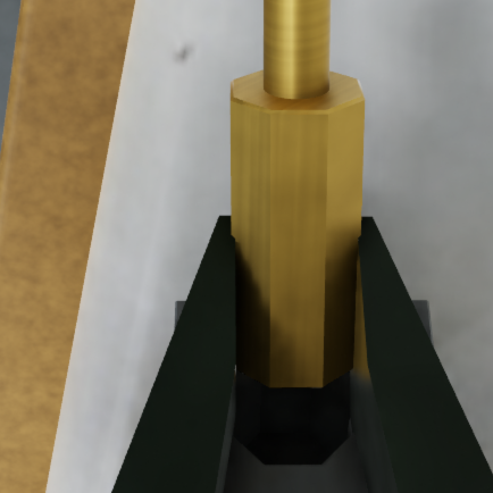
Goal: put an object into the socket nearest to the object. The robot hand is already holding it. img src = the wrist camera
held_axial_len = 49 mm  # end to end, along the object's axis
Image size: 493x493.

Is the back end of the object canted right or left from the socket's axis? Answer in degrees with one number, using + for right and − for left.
-3
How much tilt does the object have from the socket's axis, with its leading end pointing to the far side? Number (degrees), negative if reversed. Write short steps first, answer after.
If it were straight, the object would be seen about 30° from end-on
It's seen about 58° from end-on
Its back end leans 58 - 30 = 28° to the far side, so its leading end points to the near side
=> -28
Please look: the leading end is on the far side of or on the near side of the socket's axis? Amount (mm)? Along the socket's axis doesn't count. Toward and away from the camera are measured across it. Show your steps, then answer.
Leading end at (293, 355), socket at (291, 402)
Gap along the axis ≈ 4.0 mm
Pushed straight in, it lands at (292, 376)
Its miss has a component of 26.4 px to the far side
Scale that way ≈ 8.98 px/mm
Offset = 26.4 / 8.98 = 2.9 mm
=> 2.9 mm to the far side
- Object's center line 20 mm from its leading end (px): (295, 168)
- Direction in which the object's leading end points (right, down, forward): [0.00, 0.94, 0.35]
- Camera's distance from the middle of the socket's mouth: 12.8 cm
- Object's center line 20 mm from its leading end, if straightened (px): (302, 237)
